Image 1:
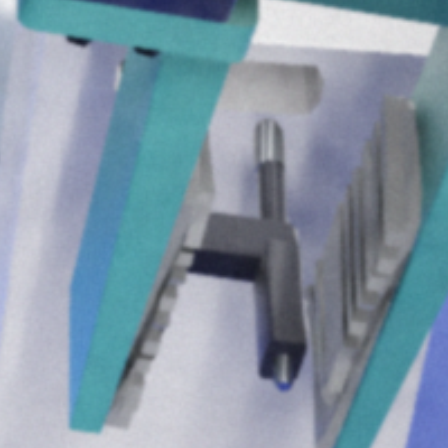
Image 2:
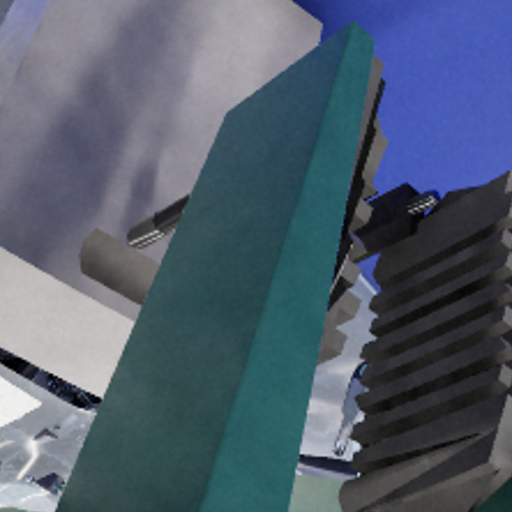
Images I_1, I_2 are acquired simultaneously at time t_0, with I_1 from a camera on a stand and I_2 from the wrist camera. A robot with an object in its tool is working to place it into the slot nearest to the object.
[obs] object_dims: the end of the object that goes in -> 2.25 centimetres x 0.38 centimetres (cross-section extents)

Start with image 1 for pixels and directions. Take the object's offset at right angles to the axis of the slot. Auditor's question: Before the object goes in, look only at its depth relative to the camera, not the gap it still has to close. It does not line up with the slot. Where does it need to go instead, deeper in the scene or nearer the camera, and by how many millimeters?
Nearer the camera, 2.6 mm
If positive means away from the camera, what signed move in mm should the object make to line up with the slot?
-2.6 mm
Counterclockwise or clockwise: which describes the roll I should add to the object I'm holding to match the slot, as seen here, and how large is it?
Counterclockwise, 6°.
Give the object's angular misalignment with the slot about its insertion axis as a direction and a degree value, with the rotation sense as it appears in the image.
clockwise 6 deg
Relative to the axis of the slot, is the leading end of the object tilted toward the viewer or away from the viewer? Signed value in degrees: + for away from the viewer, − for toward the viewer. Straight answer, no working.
0
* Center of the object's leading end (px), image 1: [198, 114]
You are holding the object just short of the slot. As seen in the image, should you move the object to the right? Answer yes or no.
Yes
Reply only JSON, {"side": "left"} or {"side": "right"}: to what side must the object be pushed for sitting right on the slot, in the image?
{"side": "right"}
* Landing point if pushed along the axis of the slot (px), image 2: [167, 276]
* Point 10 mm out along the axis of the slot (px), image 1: [223, 135]
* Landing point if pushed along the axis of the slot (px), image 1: [198, 100]
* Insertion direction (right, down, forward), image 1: [-0.08, -0.69, 0.72]
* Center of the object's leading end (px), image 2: [177, 271]
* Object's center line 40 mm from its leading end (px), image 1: [210, 325]
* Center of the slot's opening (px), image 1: [219, 84]
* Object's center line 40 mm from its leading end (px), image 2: [341, 183]
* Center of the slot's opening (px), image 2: [151, 285]
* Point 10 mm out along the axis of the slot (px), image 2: [185, 267]
